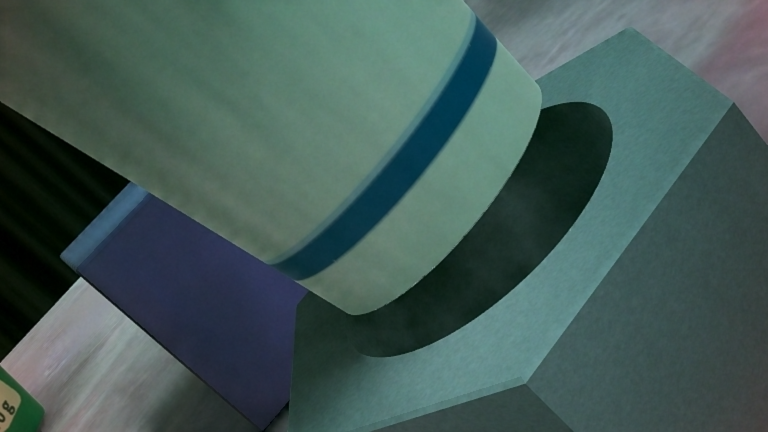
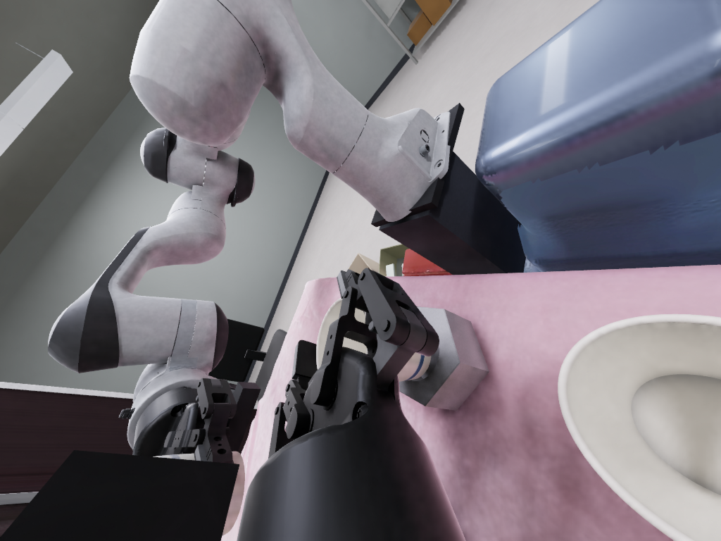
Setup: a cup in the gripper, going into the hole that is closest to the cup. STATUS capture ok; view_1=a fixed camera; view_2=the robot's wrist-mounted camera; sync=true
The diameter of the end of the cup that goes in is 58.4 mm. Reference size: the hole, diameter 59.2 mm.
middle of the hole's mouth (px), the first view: (470, 222)
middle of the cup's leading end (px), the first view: (436, 195)
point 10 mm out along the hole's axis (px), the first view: (432, 183)
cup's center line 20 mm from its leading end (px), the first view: (350, 123)
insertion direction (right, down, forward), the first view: [0.67, 0.67, 0.32]
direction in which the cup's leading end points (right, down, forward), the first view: [0.75, 0.61, 0.25]
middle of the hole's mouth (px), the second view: (414, 348)
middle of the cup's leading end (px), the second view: (409, 350)
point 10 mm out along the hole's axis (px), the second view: (407, 346)
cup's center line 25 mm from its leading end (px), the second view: (391, 348)
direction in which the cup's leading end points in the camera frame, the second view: [0.78, 0.29, 0.56]
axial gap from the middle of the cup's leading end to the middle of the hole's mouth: 7 mm
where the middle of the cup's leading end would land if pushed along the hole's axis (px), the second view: (413, 352)
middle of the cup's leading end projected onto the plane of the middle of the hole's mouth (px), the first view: (461, 221)
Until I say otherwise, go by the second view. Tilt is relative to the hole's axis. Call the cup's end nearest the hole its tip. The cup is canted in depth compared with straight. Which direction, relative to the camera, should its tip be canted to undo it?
Toward the camera
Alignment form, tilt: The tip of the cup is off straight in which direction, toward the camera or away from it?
The tip is off straight by 5° away from the camera.
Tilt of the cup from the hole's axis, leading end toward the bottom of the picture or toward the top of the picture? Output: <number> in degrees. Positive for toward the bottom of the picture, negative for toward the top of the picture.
-6
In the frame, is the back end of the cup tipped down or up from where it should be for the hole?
down
